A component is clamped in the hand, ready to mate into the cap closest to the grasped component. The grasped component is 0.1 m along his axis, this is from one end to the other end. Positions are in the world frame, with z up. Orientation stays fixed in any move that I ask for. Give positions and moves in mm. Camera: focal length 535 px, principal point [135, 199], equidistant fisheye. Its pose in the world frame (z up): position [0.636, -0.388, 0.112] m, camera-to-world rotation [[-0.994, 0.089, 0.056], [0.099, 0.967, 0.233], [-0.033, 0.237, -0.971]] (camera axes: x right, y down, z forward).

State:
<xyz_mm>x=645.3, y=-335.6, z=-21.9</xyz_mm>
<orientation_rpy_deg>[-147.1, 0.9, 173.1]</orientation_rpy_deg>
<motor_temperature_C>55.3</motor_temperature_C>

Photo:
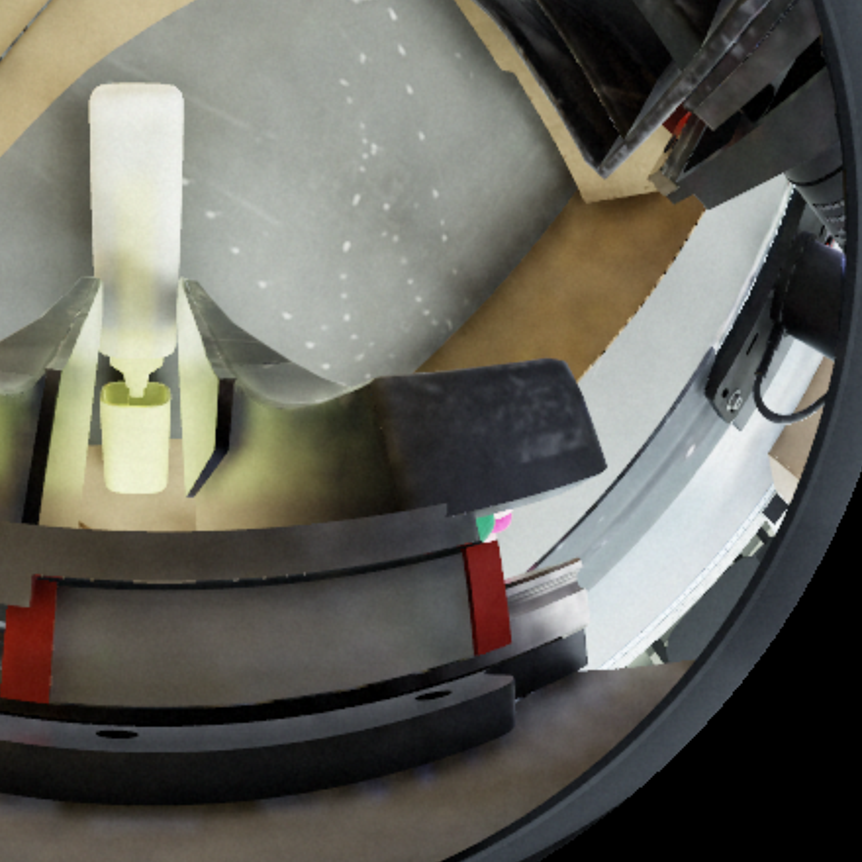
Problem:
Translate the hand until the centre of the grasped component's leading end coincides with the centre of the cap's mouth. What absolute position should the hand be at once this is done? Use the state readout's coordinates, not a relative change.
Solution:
x=645.9, y=-333.9, z=-25.4
